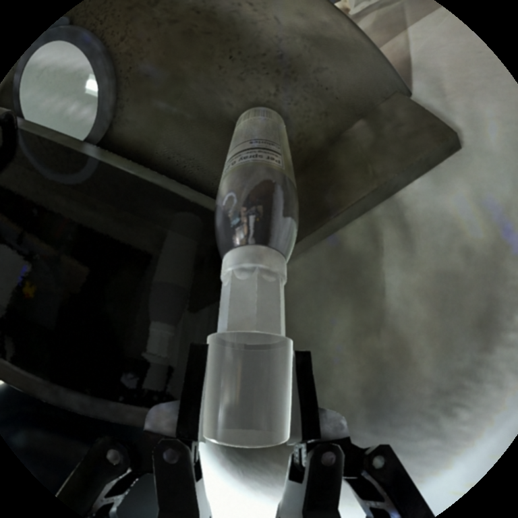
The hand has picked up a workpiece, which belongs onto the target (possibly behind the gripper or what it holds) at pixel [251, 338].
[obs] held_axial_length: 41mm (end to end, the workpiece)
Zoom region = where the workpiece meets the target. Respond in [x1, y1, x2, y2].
[140, 290, 330, 480]
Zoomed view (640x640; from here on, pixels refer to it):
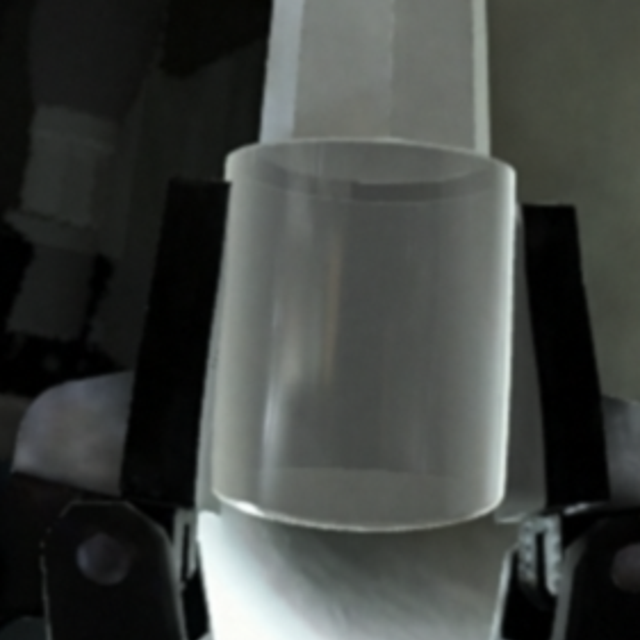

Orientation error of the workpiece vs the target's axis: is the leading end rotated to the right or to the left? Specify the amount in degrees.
Right, 1°

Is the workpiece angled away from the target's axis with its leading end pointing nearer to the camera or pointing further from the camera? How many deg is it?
Further, 2°

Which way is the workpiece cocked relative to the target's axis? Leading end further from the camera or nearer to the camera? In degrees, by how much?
Further, 2°

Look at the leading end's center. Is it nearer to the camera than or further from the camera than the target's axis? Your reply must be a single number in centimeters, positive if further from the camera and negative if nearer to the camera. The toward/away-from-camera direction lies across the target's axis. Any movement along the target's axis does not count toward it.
-0.29

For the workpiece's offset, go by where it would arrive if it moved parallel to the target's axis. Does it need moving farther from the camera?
Yes.
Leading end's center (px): (370, 177)
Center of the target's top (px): (374, 163)
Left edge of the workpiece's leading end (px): (228, 166)
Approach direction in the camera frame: [0.02, -0.84, 0.54]
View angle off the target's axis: 78°
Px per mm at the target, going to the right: 7.7
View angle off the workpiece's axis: 77°
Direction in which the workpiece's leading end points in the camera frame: [0.03, -0.82, 0.58]
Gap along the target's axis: 0.23 cm
